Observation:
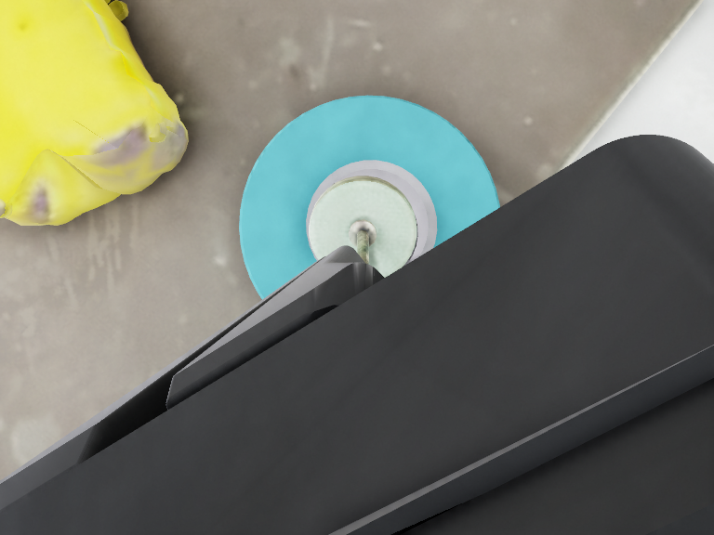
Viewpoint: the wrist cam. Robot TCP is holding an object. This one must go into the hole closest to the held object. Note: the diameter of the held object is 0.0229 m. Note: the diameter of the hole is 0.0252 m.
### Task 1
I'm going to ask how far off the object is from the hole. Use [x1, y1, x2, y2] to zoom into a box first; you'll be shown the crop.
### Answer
[260, 130, 480, 350]
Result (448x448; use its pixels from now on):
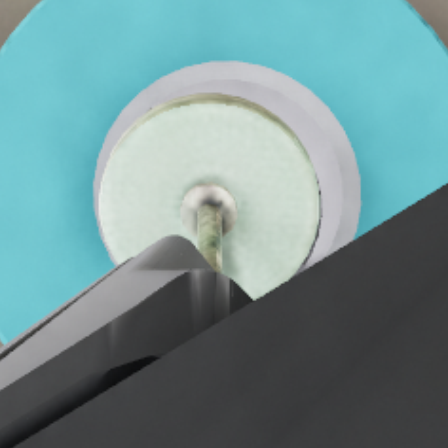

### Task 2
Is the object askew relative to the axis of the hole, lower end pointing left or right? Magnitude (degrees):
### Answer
Right, 5°

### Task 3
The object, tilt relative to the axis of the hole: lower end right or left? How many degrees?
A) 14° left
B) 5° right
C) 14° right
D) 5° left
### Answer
B

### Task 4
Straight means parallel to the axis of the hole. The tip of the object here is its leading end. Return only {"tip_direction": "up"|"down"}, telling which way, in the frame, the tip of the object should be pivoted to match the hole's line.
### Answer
{"tip_direction": "down"}

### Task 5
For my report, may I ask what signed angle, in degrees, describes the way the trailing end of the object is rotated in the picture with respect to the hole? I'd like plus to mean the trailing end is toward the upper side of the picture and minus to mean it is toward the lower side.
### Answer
-22°

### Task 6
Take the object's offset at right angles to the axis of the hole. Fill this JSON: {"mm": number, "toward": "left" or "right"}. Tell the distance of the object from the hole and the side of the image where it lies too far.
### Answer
{"mm": 2, "toward": "left"}

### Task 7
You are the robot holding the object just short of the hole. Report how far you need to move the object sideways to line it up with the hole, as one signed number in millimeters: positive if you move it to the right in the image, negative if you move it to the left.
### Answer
+2 mm

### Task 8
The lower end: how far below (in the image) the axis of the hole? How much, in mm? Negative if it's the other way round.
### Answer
+1

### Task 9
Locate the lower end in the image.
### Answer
(210, 196)

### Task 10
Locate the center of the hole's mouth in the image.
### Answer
(227, 193)

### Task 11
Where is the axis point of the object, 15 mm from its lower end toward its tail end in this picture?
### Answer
(205, 239)

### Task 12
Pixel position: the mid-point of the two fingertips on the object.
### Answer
(189, 304)

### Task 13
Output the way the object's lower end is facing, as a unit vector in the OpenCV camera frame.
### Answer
[0.04, -0.33, 0.94]

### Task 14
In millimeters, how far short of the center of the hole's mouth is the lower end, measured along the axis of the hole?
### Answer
Can't tell exactly from nearly end-on: probably 0 to 14 mm. A look from the side would help.

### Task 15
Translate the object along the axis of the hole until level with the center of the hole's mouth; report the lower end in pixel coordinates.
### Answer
(207, 200)
